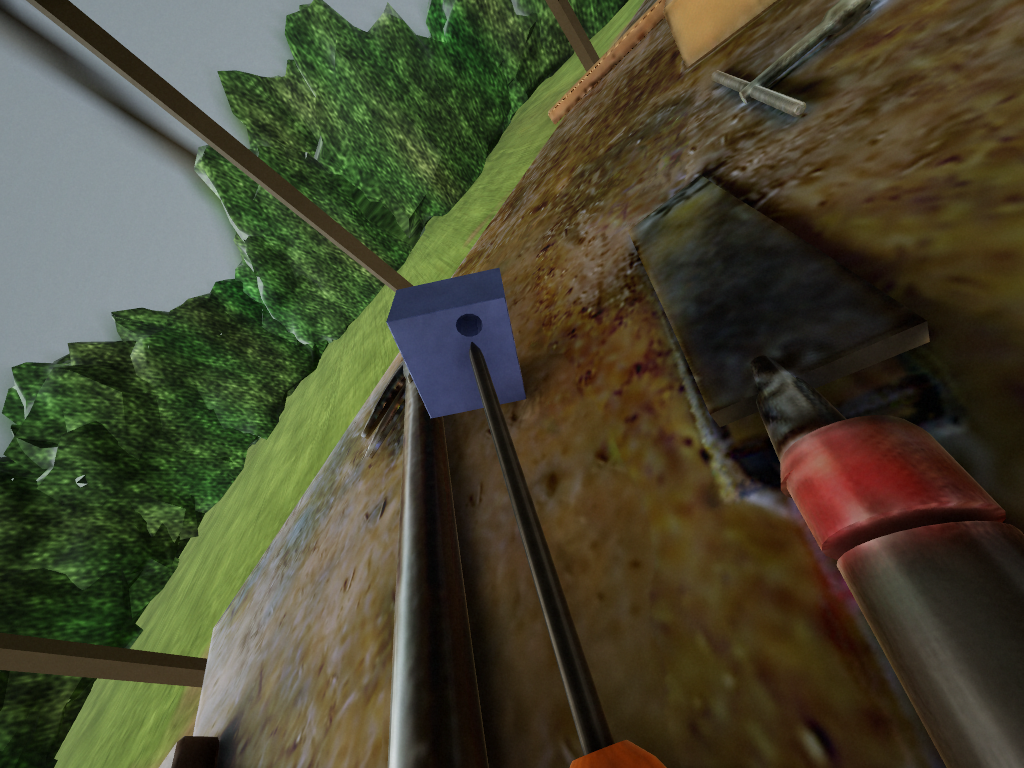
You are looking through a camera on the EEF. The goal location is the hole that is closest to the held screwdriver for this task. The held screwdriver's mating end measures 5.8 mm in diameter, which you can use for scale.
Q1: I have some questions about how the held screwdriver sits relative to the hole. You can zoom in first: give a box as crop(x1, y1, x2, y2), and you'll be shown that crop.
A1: crop(430, 290, 530, 390)
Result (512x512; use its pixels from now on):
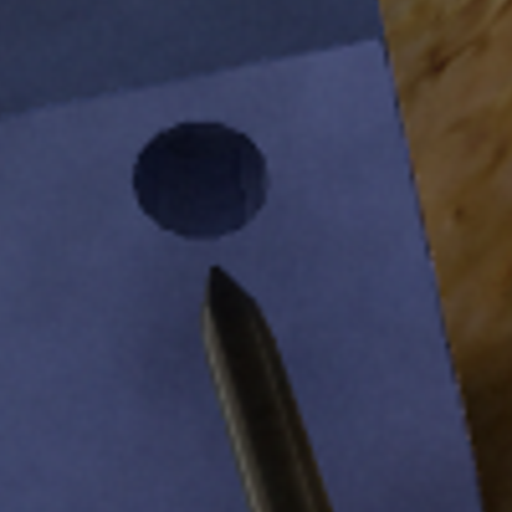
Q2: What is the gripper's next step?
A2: Swing the held screwdriver's rear end 9 degrees to the left, pivoting on its leading end. Move the held screwdriver 0.29 cm nearer to the camera. Then slide it straight in.
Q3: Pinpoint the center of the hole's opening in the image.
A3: [201, 181]
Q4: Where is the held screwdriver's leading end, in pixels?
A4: [215, 269]
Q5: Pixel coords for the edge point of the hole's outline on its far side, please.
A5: [203, 240]
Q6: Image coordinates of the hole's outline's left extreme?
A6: [132, 182]
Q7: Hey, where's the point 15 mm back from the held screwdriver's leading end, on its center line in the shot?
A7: [249, 379]
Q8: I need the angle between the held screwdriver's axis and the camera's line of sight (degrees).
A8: 35
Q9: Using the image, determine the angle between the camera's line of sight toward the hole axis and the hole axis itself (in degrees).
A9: 30
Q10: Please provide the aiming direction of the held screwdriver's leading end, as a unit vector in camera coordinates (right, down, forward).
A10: [-0.25, -0.64, 0.73]
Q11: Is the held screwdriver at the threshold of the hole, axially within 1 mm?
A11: No
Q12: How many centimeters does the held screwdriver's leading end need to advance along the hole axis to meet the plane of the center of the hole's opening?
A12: 0.92 cm
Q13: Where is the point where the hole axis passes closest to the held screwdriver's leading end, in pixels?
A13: [202, 239]
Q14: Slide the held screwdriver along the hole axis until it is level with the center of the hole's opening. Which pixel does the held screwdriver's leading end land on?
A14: [213, 211]
